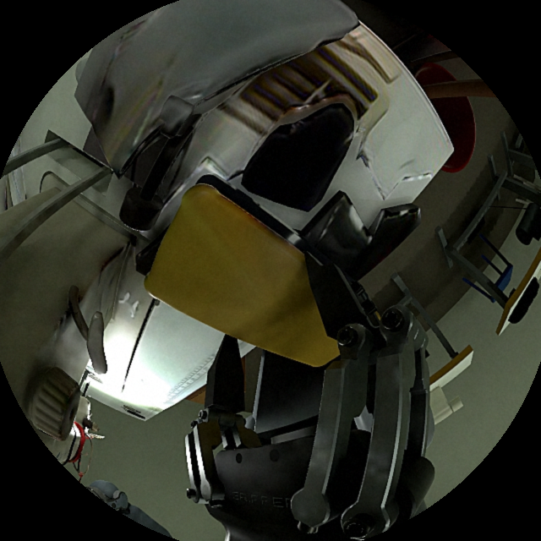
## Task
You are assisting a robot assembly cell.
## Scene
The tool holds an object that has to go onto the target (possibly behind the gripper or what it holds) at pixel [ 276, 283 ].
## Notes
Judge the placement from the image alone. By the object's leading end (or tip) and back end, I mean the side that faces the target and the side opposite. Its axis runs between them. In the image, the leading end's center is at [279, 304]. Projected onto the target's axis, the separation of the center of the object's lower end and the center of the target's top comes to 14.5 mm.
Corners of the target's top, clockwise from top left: [204, 168], [371, 297], [314, 343], [154, 261]
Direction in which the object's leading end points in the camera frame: [-0.07, -0.55, 0.83]
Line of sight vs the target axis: 38°
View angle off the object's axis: 44°
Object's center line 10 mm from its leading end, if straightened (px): [280, 314]
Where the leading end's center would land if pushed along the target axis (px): [276, 290]
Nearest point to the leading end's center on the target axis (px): [279, 296]

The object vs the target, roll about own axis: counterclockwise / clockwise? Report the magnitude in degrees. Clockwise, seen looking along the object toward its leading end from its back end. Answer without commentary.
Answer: 0°

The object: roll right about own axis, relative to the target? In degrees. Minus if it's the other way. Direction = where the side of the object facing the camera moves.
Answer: 0

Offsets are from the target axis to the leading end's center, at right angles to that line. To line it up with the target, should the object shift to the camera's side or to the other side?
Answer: the camera's side
